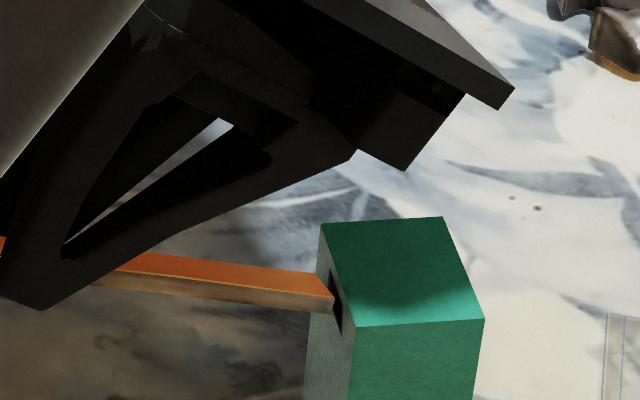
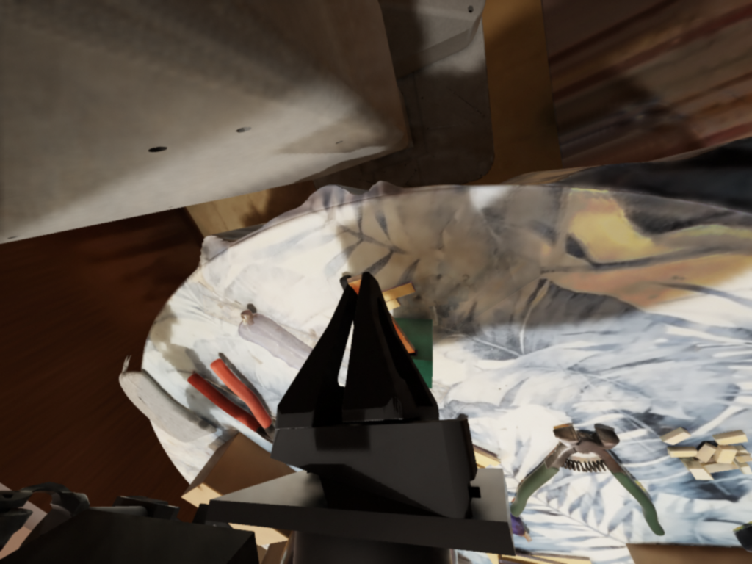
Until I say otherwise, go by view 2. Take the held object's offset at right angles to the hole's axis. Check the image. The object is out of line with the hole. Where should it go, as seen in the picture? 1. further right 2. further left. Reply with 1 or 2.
2

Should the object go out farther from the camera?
Yes

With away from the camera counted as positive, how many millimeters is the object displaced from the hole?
-2.1 mm

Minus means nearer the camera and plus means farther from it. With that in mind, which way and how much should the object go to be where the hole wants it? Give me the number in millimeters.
+2.1 mm

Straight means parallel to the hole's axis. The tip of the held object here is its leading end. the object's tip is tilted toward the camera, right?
no

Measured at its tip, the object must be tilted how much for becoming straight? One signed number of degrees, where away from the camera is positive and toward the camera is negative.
-23°

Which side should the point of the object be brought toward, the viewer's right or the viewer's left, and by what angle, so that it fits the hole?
The viewer's left, 18°

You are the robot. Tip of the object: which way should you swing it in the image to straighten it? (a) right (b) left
b
